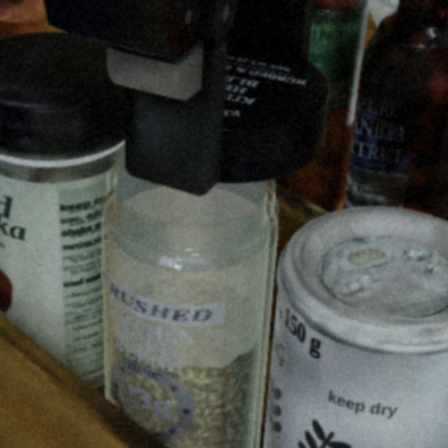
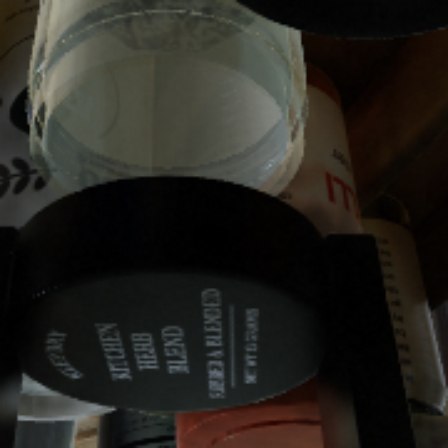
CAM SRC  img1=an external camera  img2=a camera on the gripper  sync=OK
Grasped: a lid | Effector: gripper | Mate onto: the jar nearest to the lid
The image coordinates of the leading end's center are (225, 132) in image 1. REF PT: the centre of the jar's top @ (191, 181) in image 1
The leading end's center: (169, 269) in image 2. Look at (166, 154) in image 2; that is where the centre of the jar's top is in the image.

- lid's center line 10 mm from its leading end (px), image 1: (227, 95)
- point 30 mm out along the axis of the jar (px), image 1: (194, 74)
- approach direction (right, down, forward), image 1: [-0.03, 0.79, 0.61]
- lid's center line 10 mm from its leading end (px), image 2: (169, 327)
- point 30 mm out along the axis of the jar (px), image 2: (165, 322)
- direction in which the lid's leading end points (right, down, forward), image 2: [0.00, -0.79, 0.61]
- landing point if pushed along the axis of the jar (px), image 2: (170, 187)
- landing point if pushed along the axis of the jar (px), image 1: (223, 188)

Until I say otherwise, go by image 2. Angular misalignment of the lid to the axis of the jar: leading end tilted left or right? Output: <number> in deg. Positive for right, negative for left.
0

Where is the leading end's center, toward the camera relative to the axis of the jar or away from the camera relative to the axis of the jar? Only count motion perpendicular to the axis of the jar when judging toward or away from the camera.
away

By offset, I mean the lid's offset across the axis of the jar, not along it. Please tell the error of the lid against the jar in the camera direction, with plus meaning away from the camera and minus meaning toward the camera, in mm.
+9 mm

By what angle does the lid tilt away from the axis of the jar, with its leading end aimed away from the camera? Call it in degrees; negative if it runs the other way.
0

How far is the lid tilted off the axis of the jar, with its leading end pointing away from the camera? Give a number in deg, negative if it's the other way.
0

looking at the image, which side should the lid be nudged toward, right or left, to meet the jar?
left

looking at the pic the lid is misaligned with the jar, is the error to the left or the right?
to the right
